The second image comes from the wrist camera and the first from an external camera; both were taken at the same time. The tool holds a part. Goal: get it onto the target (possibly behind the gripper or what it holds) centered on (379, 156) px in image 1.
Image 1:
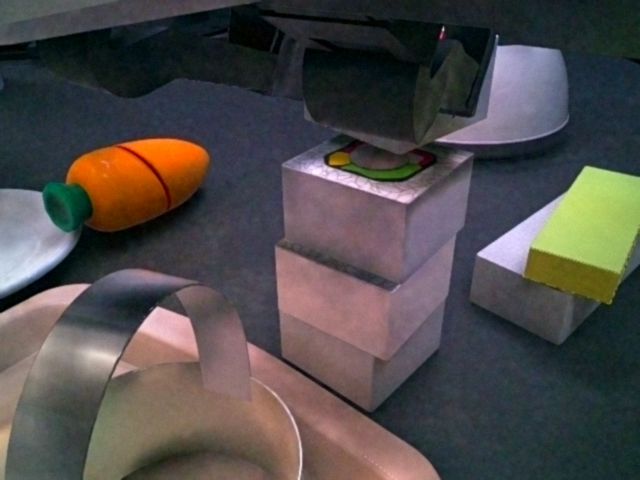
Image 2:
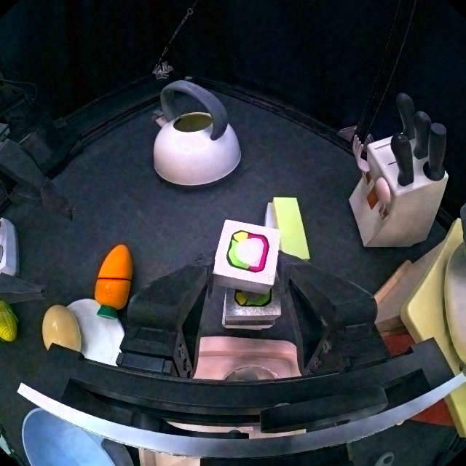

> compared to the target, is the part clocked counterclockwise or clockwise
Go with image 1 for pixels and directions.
clockwise

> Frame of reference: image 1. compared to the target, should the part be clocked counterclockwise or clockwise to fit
counterclockwise

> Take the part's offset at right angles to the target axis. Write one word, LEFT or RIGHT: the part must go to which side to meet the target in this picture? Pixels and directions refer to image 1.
LEFT

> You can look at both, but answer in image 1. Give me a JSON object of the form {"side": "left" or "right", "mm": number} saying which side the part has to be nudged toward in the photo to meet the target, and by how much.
{"side": "left", "mm": 4}

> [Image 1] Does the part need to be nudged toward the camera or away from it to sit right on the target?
Toward it
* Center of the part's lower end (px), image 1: [394, 120]
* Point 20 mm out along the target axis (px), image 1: [383, 80]
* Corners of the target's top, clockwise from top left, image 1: [278, 162], [358, 122], [476, 150], [408, 202]
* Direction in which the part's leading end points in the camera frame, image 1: [0.02, 0.85, 0.53]
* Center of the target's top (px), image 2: [253, 289]
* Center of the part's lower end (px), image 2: [245, 264]
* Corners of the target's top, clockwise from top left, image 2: [226, 264], [278, 265], [281, 315], [224, 315]
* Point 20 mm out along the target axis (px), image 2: [256, 280]
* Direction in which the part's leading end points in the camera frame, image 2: [-0.02, 0.50, 0.87]
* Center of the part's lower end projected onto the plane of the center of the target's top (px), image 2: [245, 266]
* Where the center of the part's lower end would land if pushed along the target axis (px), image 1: [394, 132]

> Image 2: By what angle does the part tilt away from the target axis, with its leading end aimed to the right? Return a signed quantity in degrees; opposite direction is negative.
0

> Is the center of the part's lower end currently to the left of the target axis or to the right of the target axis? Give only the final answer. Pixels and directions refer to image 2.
Left

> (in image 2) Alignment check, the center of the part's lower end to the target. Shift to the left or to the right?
Right

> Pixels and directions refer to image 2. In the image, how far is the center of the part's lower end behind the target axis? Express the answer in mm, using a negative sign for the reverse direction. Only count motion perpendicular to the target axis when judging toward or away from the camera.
15

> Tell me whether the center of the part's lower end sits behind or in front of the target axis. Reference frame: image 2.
Behind
